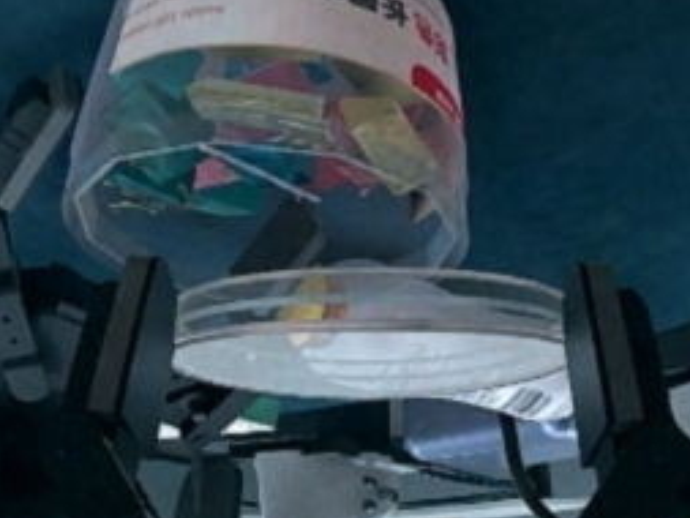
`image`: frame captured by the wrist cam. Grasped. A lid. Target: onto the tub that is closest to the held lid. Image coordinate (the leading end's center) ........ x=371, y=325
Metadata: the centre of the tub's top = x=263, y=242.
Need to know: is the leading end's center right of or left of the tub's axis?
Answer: Right

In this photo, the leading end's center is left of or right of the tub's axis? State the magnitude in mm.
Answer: 26 mm right

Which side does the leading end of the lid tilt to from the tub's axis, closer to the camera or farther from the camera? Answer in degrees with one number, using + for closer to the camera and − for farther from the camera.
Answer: +5

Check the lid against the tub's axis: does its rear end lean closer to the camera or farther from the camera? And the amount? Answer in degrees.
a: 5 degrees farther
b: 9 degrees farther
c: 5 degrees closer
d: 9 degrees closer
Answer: a

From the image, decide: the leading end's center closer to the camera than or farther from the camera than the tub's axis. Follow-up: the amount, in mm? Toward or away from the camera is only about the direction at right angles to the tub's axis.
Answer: 15 mm farther

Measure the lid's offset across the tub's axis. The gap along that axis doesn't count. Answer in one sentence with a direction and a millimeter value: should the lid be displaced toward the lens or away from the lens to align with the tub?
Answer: It should be displaced 15 mm toward the lens.
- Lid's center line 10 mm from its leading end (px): x=371, y=364
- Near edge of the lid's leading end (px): x=390, y=265
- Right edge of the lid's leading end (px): x=565, y=321
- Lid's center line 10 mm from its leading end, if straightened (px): x=371, y=364
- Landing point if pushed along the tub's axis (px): x=370, y=270
